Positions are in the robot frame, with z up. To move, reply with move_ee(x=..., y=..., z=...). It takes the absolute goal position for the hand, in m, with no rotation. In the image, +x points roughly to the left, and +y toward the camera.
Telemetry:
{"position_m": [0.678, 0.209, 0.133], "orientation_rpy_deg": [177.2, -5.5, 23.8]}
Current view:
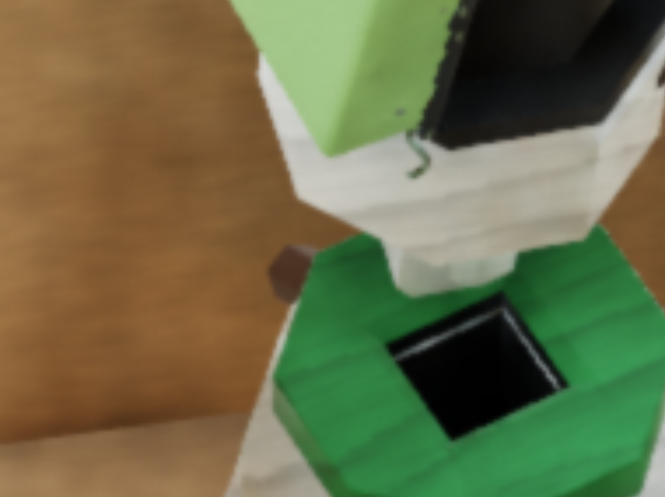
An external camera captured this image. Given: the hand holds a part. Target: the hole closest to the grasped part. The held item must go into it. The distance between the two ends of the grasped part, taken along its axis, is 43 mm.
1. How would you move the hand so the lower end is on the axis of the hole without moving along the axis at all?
move_ee(x=0.676, y=0.216, z=0.133)
